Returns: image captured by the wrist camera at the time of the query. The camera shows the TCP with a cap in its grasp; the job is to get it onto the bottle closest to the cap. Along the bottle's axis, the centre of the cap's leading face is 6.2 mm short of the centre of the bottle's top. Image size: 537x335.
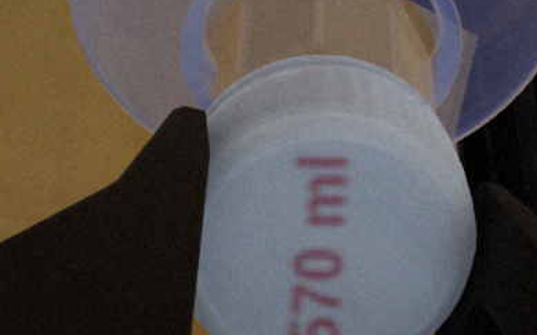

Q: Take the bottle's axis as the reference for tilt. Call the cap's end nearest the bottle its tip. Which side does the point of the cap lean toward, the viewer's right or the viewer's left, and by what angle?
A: The viewer's left, 3°
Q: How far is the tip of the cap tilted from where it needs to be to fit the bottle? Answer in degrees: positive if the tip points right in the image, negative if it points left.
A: -3°
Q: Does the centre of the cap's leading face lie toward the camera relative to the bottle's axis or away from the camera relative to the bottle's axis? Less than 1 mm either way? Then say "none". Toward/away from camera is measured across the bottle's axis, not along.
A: Away
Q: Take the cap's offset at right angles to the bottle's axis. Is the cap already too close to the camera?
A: No
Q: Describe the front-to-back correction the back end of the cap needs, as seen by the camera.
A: Leaning away from the camera
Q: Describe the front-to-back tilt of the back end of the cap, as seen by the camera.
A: Leaning toward the camera
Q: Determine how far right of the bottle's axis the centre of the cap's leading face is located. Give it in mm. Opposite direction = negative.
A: -0.3
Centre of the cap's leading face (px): (318, 177)
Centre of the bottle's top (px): (321, 132)
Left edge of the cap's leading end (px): (182, 178)
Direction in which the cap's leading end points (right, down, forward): [-0.08, -0.34, 0.94]
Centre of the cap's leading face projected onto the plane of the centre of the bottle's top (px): (319, 144)
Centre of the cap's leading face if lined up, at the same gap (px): (321, 165)
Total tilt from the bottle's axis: 14 degrees
